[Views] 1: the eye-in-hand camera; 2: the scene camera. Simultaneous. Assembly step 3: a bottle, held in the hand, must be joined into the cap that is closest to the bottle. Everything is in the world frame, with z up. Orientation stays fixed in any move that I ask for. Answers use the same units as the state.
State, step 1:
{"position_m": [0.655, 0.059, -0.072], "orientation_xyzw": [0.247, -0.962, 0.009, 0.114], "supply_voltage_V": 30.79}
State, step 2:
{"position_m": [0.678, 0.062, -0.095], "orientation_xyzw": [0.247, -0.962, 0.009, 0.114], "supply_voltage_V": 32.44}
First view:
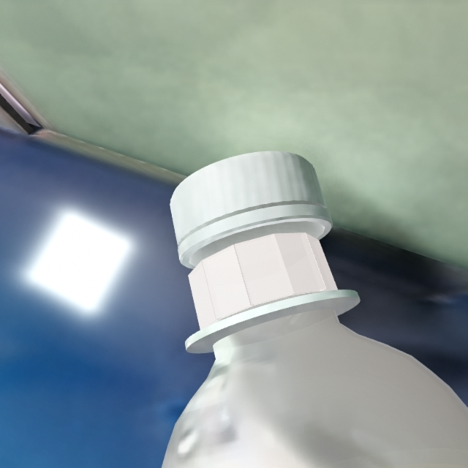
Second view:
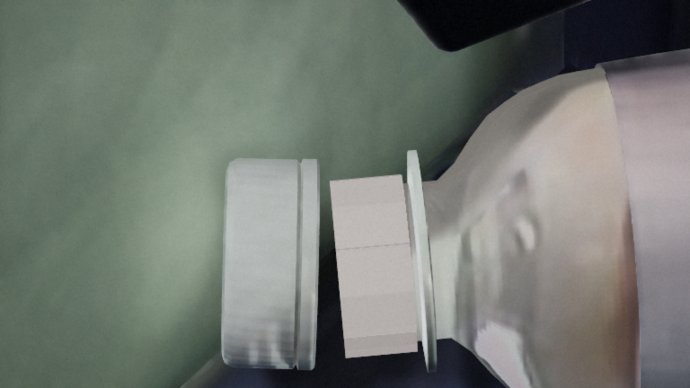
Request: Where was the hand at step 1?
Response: [0.655, 0.059, -0.072]
